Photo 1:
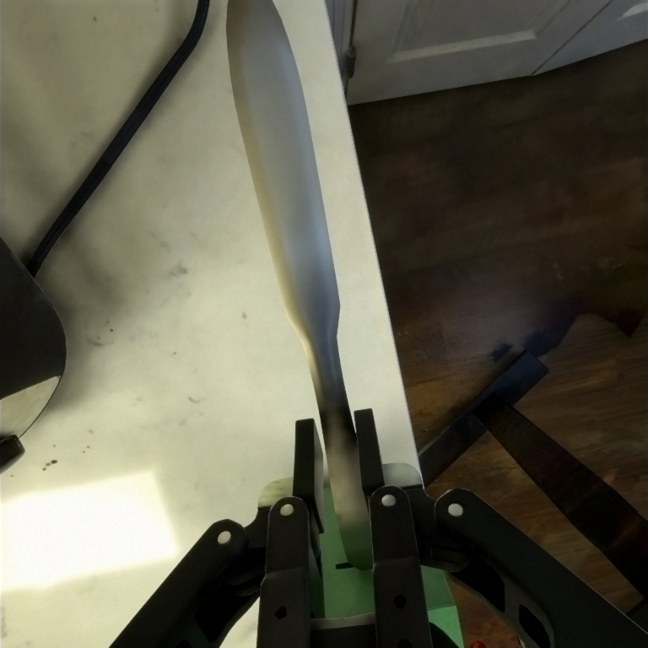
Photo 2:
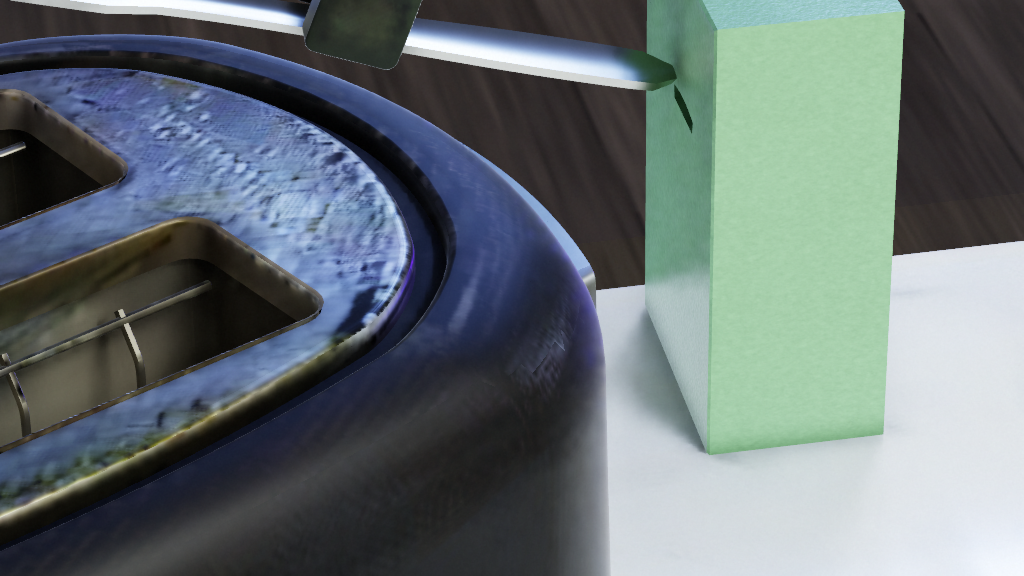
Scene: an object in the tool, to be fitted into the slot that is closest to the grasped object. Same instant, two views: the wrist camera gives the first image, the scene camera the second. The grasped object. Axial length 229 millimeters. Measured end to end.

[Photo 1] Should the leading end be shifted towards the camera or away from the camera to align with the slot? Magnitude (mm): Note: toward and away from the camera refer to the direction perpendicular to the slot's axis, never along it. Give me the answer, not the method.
Away, 5.9 mm
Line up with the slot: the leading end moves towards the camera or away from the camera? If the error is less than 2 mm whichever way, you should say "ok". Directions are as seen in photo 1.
Away
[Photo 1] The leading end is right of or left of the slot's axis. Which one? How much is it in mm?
Right, 5.7 mm
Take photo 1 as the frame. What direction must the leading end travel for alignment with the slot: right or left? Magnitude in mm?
Left, 5.7 mm
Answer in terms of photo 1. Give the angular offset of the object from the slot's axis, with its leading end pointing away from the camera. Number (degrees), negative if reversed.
15
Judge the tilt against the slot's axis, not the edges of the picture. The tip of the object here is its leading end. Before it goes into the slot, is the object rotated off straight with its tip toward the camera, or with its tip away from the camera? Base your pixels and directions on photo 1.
It's rotated with its tip away from the camera.
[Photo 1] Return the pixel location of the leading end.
x=366, y=567
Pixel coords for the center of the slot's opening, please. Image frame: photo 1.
x=353, y=564
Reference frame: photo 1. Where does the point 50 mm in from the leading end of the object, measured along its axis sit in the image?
x=349, y=486
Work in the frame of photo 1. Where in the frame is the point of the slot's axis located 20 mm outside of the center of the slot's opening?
x=345, y=526
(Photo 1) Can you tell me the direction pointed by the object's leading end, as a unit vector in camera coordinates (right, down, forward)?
[0.18, 0.90, 0.39]
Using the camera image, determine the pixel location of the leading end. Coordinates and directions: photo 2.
x=673, y=73
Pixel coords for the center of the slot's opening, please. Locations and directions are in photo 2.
x=683, y=107
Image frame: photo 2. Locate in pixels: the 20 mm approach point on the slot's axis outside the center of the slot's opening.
x=597, y=116
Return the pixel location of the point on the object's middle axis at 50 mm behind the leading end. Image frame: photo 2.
x=462, y=42
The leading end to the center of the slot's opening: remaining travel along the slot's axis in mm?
1.0 mm
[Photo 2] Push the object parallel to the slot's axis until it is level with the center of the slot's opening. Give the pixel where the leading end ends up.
x=677, y=73
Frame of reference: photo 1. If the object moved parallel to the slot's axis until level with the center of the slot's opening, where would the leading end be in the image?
x=367, y=569
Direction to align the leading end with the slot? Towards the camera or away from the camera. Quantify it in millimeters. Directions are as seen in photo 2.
Towards, 2.6 mm
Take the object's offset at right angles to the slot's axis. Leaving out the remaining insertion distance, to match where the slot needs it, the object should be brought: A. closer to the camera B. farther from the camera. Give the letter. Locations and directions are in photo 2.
A
